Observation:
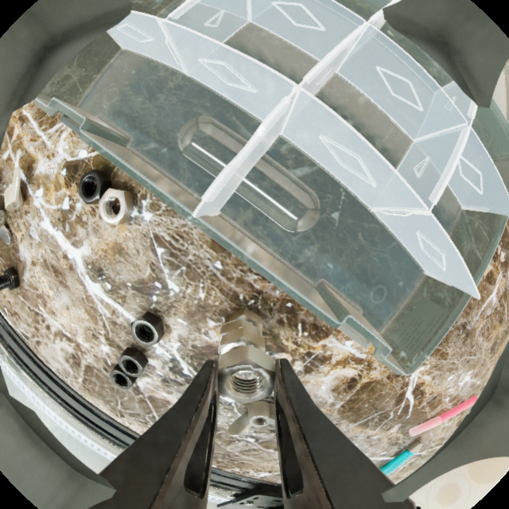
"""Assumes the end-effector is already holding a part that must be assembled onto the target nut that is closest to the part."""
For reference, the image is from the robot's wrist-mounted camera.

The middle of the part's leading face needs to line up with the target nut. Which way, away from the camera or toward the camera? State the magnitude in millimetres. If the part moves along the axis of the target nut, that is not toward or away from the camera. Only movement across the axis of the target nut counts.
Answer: 6 mm away

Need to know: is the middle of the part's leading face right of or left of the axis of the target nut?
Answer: Right

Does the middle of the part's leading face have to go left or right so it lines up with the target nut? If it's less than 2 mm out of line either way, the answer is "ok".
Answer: Left

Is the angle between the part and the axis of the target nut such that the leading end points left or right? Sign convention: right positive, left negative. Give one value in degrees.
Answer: -0.5
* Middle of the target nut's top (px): [241, 359]
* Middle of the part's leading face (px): [246, 366]
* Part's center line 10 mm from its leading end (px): [246, 381]
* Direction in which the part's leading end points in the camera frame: [-0.02, -0.20, 0.98]
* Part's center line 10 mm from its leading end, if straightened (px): [245, 380]
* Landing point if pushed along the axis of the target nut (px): [246, 350]
